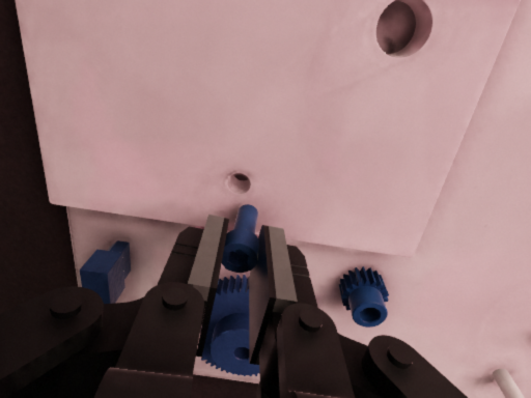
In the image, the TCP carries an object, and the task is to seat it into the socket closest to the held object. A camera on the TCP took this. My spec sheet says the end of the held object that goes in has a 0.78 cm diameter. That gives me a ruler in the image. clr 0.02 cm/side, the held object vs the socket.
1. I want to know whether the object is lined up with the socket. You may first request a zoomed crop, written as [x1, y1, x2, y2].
[190, 160, 300, 270]
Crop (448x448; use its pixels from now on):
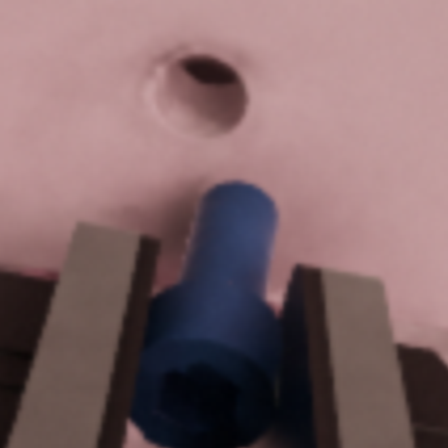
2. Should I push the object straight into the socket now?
Not yet. Swing the object's rear end 4° towards the camera, pivoting on its leading end. Move the object 6 mm left and 9 mm towards the camera. Then push it straight in.
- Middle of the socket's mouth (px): (200, 98)
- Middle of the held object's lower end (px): (237, 213)
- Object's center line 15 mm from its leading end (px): (217, 309)
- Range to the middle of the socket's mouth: 12.8 cm
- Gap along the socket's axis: 3 mm
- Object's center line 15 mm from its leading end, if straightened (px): (219, 299)
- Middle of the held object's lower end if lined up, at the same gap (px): (195, 113)
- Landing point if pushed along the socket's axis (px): (241, 197)
